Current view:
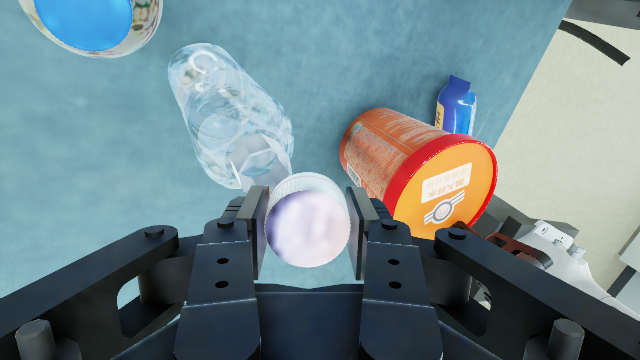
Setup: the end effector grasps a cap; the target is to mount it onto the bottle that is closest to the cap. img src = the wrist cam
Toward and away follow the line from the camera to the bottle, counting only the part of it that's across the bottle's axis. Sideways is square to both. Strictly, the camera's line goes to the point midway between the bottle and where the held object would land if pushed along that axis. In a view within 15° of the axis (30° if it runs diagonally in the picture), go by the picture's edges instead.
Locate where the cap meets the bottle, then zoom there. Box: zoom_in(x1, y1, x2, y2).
zoom_in(230, 110, 420, 300)
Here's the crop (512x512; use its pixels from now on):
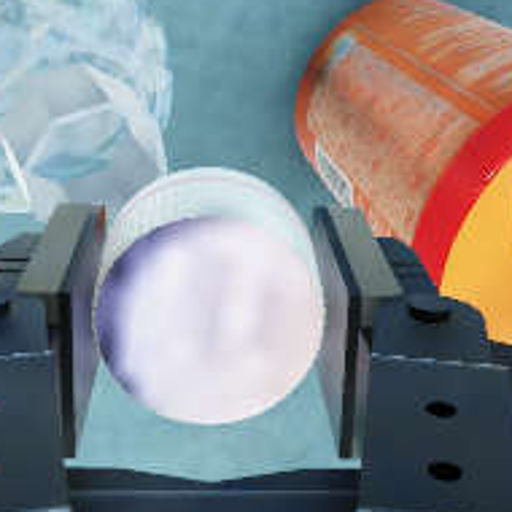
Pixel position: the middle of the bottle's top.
(97, 171)
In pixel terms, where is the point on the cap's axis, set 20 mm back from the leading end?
(208, 324)
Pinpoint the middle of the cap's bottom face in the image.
(209, 268)
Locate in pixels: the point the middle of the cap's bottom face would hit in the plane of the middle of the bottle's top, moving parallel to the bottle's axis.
(135, 166)
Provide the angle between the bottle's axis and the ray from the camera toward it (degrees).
34.1°
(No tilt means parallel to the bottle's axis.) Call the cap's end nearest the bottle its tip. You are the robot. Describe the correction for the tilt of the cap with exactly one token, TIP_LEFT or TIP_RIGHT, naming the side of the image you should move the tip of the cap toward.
TIP_LEFT
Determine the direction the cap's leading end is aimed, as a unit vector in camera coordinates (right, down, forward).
[-0.03, -0.30, 0.95]
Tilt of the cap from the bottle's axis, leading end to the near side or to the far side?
far side
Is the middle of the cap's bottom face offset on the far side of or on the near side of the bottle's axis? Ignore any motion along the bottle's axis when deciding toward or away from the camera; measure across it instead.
far side
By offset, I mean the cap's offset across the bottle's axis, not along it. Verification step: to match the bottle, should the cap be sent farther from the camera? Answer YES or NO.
NO
